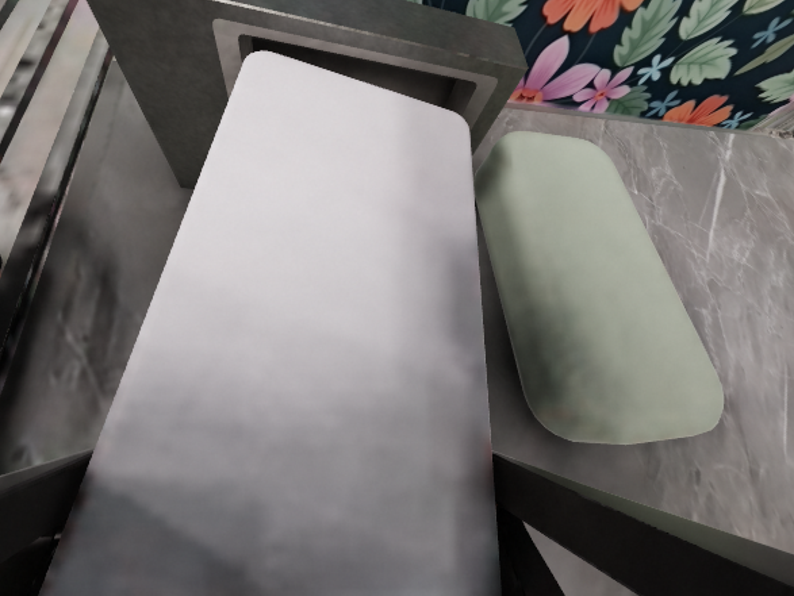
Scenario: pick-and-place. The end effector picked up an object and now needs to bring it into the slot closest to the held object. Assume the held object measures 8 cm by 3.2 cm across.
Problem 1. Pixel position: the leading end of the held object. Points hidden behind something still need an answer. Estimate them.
(358, 117)
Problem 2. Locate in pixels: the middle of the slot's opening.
(358, 106)
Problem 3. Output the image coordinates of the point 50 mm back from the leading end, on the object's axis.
(344, 225)
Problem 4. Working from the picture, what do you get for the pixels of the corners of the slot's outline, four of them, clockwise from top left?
(236, 32), (479, 82), (440, 156), (252, 127)
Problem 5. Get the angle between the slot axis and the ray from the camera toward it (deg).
38 degrees
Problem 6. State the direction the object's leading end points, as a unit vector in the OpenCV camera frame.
[0.07, -0.91, 0.42]
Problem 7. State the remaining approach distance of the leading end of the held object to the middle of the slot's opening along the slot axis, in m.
0.0065 m
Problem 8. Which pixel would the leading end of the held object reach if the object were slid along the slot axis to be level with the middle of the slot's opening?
(358, 106)
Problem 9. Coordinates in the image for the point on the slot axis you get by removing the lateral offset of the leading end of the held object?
(358, 117)
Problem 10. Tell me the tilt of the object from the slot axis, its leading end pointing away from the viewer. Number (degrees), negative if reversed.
-1
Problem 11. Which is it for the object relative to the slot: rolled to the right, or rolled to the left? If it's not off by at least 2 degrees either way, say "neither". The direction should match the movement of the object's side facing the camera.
Right
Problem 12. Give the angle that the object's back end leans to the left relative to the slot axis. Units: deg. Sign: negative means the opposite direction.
5
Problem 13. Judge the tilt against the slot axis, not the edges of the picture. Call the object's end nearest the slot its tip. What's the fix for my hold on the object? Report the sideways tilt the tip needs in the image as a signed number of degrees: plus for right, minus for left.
-5°
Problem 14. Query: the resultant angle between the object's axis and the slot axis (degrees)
5 degrees
